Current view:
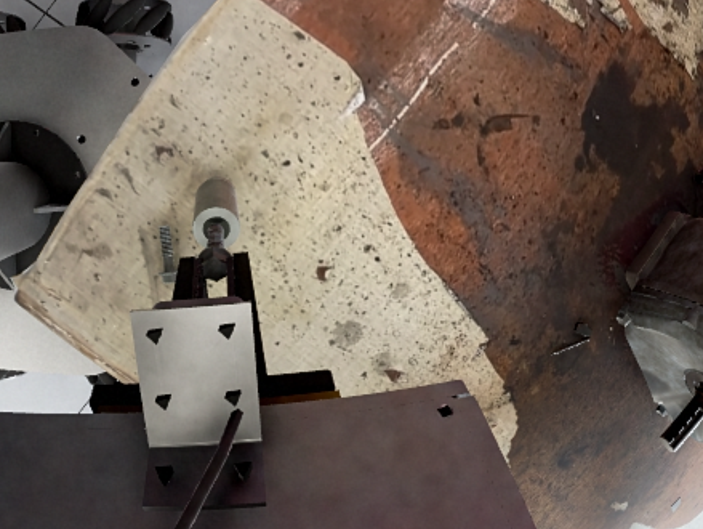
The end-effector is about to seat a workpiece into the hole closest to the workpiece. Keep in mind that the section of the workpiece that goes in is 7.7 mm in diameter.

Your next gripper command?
It's lined up and straight, so slide it straight in.

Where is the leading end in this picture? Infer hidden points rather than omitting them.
[215, 230]

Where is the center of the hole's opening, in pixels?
[216, 229]

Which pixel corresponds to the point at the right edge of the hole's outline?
[230, 229]

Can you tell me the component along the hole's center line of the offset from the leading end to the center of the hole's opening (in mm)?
2.5 mm

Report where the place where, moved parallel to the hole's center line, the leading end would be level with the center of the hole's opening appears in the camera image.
[215, 228]
